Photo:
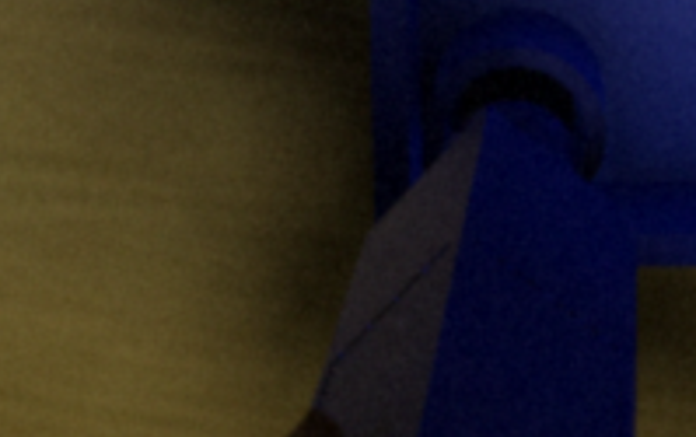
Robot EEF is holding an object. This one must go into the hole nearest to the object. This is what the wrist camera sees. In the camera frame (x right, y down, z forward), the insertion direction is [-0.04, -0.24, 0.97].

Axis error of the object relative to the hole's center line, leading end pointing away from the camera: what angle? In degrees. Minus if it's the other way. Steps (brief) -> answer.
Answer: If it were straight, the object would be seen about 20° from end-on
It's seen about 28° from end-on
Its back end leans 28 - 20 = 8° away from the camera, so its leading end points towards the camera
So: -8

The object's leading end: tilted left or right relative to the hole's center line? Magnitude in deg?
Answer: 2 degrees right
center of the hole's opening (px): [515, 134]
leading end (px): [514, 153]
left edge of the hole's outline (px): [443, 129]
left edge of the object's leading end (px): [453, 147]
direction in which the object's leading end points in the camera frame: [0.01, -0.35, 0.94]
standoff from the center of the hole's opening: 10.0 mm
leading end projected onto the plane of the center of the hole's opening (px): [516, 133]
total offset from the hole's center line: 0.3 mm
